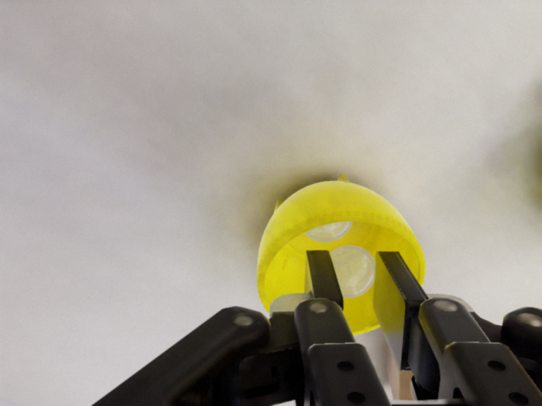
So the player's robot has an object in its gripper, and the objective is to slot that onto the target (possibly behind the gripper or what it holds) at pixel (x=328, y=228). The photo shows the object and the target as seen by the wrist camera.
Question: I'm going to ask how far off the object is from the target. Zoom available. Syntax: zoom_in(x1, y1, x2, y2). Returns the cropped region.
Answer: zoom_in(290, 200, 410, 320)
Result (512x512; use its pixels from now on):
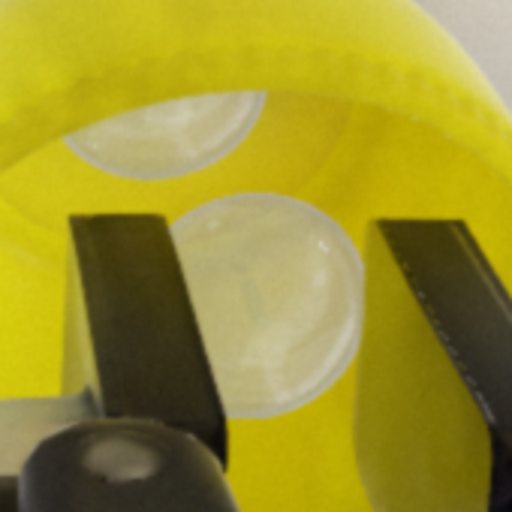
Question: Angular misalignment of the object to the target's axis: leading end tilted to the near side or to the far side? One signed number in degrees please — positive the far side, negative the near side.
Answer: 9
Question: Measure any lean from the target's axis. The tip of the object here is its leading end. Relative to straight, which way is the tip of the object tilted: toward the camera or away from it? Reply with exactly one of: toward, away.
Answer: away
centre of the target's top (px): (166, 121)
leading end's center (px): (243, 289)
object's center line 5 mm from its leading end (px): (253, 325)
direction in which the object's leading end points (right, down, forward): [-0.02, -0.45, 0.89]
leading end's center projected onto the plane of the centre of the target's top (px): (197, 114)
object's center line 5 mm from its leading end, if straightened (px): (255, 333)
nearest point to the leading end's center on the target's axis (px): (208, 296)
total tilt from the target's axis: 9°
